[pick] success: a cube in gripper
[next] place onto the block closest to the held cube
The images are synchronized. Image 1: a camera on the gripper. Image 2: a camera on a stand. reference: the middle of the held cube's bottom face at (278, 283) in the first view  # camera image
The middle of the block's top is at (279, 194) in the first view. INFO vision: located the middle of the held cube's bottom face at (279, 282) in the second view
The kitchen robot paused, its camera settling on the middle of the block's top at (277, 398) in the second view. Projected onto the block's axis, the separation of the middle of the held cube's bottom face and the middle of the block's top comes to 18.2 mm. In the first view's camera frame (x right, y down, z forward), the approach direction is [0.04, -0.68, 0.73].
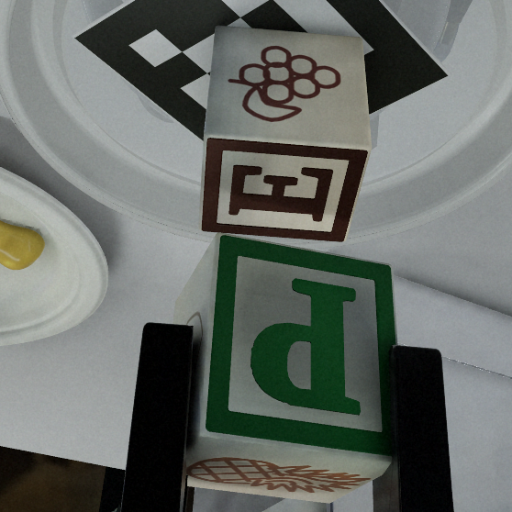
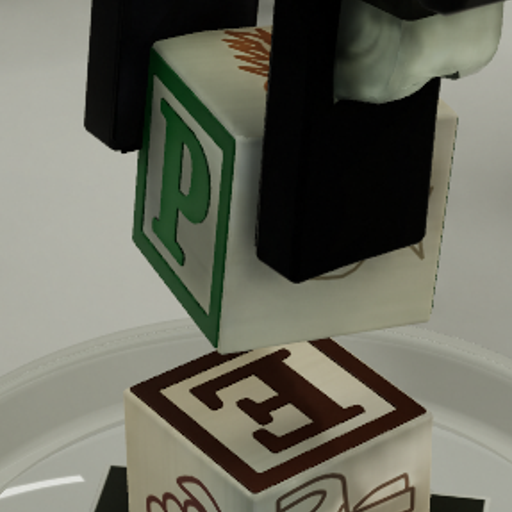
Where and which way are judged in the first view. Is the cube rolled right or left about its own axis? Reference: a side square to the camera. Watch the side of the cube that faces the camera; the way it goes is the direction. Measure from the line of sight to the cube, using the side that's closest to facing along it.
Right

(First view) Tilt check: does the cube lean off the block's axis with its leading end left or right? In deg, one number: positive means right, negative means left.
0

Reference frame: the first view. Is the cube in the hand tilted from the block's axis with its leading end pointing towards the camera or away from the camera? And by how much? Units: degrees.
Towards, 7°

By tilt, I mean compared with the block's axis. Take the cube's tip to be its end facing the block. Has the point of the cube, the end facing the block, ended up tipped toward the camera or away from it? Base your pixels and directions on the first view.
Toward the camera

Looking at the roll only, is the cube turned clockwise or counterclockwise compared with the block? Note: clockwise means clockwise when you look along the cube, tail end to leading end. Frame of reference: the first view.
Clockwise

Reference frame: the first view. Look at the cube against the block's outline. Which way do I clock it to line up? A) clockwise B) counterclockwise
B
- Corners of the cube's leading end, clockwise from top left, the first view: (217, 229), (394, 262), (328, 327), (174, 301)
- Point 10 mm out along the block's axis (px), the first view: (278, 240)
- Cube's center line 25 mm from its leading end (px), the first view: (273, 441)
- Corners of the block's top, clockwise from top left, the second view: (119, 386), (299, 309), (436, 410), (252, 498)
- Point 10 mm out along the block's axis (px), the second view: (277, 336)
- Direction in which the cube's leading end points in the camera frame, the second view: [-0.13, 0.88, 0.45]
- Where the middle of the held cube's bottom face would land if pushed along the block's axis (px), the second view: (280, 397)
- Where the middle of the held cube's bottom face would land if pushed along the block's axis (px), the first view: (279, 195)

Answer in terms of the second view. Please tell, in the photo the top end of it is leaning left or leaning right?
right
